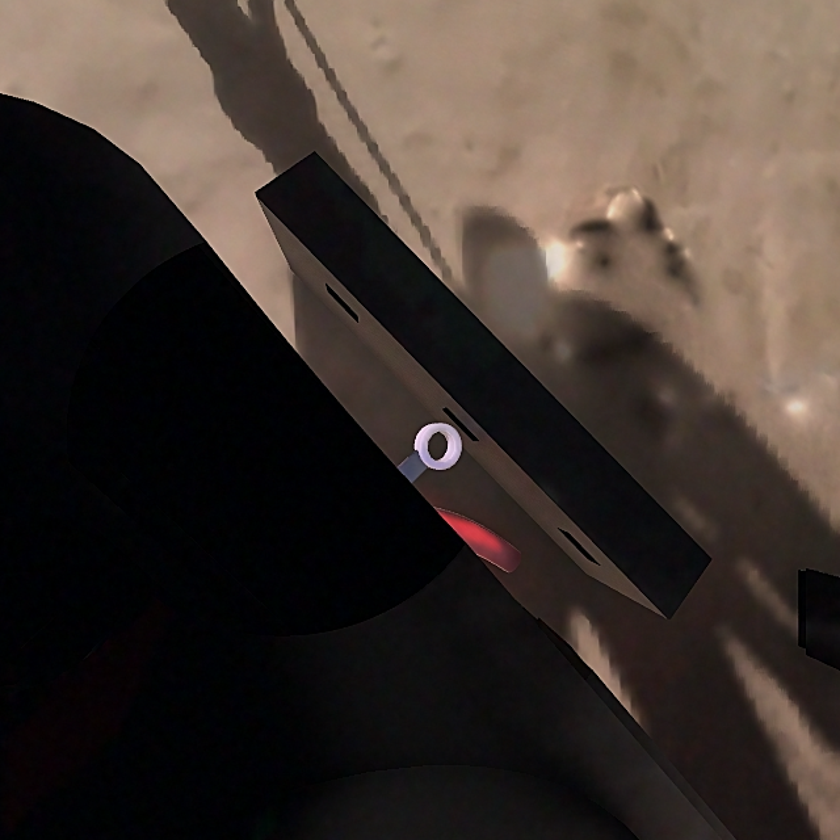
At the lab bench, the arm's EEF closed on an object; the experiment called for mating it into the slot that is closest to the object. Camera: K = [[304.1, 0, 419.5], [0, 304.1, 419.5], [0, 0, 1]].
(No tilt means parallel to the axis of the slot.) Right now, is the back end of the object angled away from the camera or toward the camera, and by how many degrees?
Toward the camera, 4 degrees
